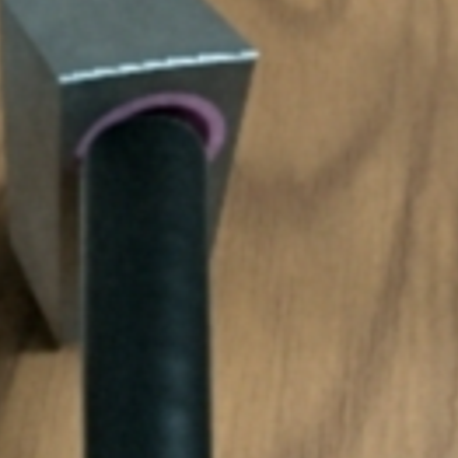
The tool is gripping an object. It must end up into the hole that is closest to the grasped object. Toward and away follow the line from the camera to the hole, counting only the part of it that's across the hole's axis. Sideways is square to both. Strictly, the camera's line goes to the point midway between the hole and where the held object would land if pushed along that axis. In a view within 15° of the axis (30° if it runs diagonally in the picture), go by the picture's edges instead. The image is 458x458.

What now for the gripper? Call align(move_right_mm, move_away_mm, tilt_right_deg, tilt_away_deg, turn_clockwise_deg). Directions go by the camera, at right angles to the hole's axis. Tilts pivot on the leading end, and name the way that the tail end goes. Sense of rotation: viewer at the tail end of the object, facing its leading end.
align(0.3, 4.7, 19, 10, 0)

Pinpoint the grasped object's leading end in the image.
(146, 144)

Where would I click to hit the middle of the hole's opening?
(151, 148)

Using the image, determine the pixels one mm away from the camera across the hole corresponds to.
4.1

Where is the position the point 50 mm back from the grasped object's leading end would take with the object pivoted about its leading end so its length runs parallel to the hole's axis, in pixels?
(289, 367)

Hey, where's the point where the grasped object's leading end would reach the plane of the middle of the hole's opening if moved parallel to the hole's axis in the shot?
(138, 132)
